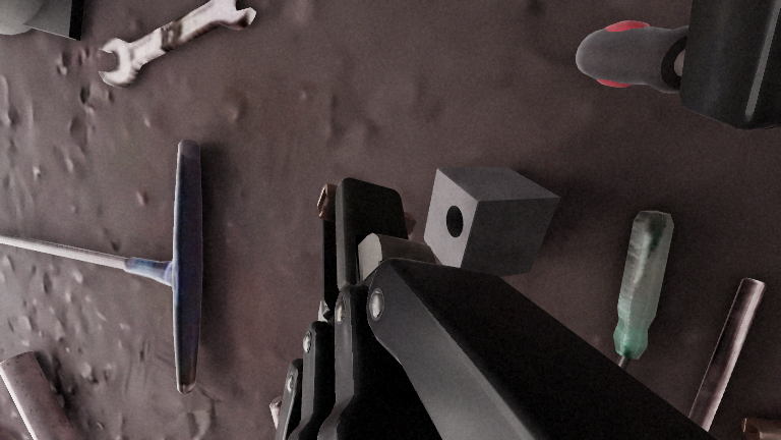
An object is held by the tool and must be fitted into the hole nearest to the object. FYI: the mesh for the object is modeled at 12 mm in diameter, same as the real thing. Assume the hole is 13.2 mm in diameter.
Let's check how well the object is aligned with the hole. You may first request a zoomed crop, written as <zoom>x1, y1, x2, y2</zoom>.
<zoom>280, 120, 510, 350</zoom>
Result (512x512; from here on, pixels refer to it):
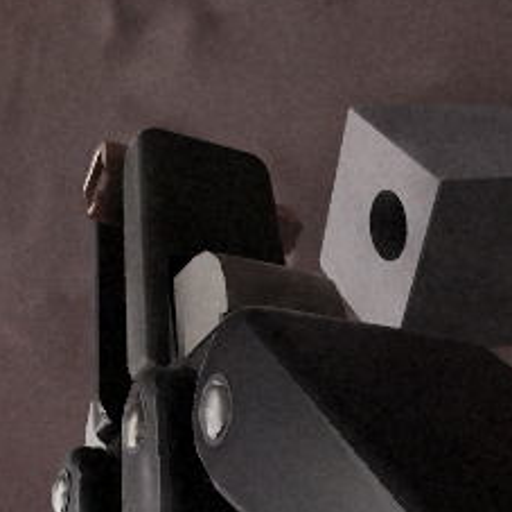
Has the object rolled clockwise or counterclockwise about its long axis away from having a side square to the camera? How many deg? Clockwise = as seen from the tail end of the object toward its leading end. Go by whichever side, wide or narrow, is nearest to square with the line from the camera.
22° clockwise
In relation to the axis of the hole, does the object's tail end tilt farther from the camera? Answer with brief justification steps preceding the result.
If it were straight, the object would be seen about 67° from end-on
It's seen about 62° from end-on
Its tail end leans 67 - 62 = 5° closer to the camera, so its leading end points farther from the camera
Answer: No
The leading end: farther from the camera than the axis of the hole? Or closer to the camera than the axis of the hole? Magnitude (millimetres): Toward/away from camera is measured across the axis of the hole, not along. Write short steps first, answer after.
Leading end at [291, 232], hole at [387, 225]
Gap along the axis ≈ 21.4 mm
Pushed straight in, it lands at [403, 224]
Its miss has a component of 15.9 px closer to the camera
Scale that way ≈ 2.98 px/mm
Offset = 15.9 / 2.98 = 5.3 mm
Answer: 5.3 mm closer
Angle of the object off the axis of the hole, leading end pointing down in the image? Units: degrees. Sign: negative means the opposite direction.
+17
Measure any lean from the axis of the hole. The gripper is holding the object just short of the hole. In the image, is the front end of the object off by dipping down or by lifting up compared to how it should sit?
down
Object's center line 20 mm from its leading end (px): [181, 202]
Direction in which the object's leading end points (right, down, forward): [0.88, 0.24, 0.41]
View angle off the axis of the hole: 59°
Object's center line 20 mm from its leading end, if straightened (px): [174, 240]
